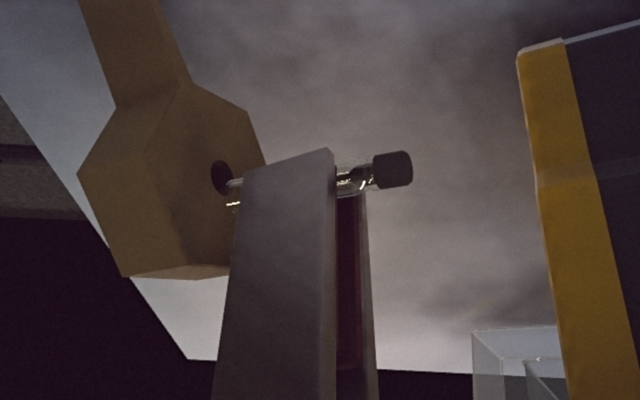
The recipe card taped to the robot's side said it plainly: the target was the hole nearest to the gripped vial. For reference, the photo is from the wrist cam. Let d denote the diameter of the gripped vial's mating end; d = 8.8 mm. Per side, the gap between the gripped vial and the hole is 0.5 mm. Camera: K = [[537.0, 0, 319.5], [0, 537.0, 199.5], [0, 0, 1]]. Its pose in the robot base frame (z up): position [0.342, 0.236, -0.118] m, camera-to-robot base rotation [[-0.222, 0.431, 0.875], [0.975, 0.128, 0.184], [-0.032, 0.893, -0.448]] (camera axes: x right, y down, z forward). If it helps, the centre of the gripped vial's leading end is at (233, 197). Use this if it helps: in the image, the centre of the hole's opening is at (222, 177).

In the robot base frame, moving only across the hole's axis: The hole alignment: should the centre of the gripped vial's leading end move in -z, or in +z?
-z

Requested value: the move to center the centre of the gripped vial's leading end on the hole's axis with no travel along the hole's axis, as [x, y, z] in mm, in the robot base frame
[-1.9, -1.6, -4.9]

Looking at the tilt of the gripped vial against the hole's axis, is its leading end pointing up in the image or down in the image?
Up

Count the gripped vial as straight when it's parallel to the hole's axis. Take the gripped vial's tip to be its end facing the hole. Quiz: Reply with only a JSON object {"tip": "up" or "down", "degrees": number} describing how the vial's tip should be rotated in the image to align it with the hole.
{"tip": "down", "degrees": 3}

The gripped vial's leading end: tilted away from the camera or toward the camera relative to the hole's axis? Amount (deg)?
2° away

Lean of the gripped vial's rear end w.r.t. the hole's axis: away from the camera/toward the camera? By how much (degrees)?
2° toward

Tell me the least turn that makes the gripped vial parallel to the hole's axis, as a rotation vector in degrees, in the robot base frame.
[-3, -2, 0]
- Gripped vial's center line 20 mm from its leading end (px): (299, 185)
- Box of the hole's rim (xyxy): [210, 159, 234, 196]
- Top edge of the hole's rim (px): (218, 159)
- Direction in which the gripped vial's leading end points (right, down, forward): [-0.88, 0.13, 0.46]
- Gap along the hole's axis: 2.1 mm
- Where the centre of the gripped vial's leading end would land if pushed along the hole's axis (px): (226, 198)
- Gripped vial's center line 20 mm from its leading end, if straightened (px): (299, 181)
